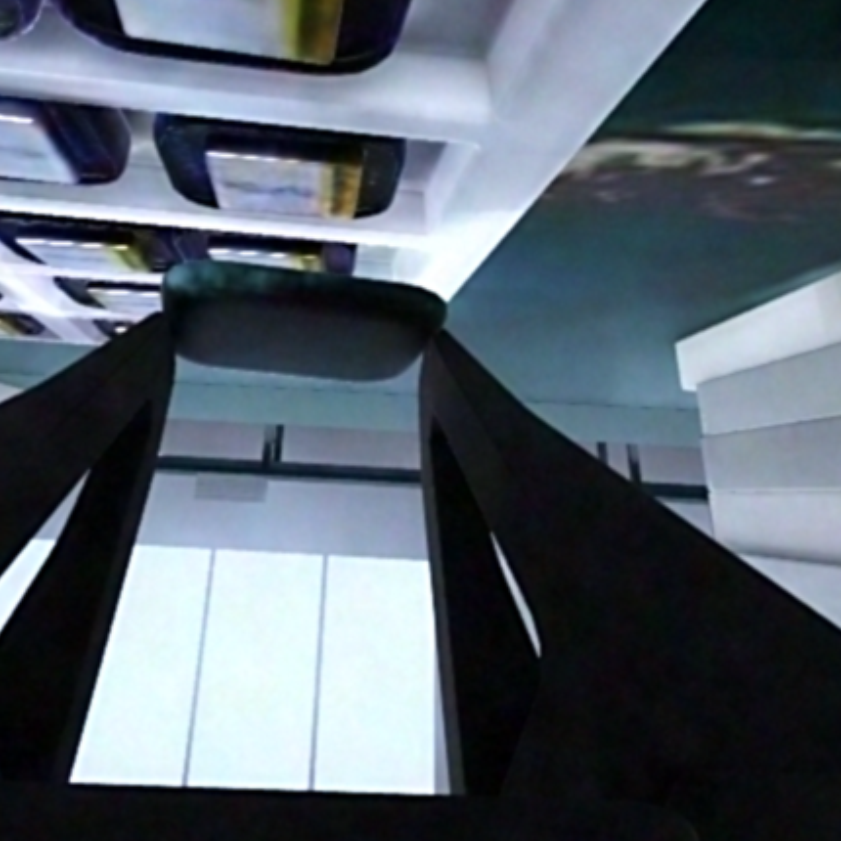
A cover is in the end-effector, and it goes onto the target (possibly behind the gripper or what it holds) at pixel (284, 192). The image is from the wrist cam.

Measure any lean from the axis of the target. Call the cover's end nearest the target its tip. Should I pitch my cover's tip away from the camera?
No.
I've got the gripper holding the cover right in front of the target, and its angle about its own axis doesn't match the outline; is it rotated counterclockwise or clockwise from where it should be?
It's rotated 8° clockwise from where it should be.
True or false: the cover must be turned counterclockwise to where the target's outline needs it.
True
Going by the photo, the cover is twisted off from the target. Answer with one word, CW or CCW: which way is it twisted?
CW
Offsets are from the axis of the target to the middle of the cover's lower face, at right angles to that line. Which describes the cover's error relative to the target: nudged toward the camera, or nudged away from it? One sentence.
It's nudged toward the camera.
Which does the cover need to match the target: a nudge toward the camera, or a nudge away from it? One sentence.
It needs a nudge away from the camera.
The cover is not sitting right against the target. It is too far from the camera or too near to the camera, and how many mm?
Too near to the camera, by 7 mm.
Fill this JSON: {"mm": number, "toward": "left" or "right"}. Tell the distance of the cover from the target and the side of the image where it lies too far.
{"mm": 5, "toward": "right"}
